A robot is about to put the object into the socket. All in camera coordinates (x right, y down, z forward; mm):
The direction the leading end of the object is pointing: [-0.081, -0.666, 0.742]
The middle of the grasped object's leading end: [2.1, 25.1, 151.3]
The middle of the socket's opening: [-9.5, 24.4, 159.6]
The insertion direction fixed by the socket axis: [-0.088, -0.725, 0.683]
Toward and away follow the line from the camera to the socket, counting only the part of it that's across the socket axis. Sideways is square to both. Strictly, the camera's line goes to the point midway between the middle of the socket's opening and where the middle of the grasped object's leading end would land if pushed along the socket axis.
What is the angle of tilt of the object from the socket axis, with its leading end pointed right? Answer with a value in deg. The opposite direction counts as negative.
0.2
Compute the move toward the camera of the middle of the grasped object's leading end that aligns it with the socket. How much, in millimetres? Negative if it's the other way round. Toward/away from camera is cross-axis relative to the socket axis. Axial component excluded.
-5.3
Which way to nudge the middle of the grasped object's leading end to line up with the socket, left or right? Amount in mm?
left, 11.1 mm
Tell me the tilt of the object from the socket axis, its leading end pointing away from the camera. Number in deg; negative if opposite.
4.7
